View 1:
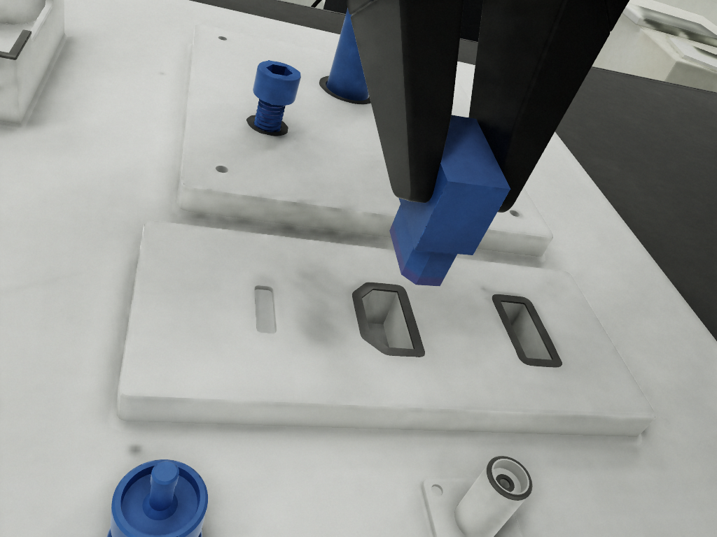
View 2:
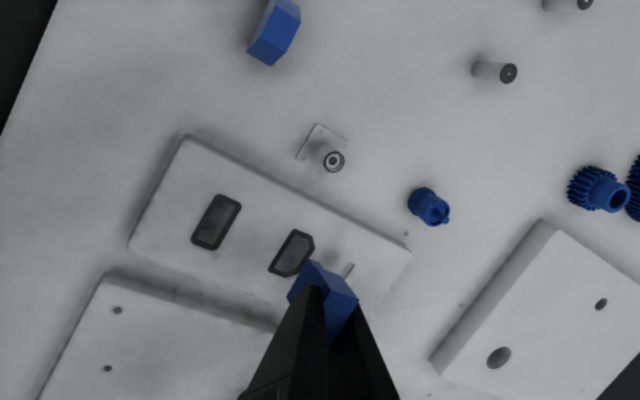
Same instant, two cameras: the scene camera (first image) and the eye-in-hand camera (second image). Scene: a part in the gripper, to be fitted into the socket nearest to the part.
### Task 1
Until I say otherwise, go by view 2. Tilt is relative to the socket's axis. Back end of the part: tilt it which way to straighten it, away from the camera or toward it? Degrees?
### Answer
Away from the camera, 2°

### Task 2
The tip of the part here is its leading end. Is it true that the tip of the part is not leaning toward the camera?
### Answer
Yes

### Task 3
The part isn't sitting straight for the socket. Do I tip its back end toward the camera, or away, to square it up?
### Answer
Away

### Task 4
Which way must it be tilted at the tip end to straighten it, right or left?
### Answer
right

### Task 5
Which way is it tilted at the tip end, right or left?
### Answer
left

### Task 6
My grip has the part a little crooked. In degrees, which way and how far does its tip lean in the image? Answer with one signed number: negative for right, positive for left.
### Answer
5°
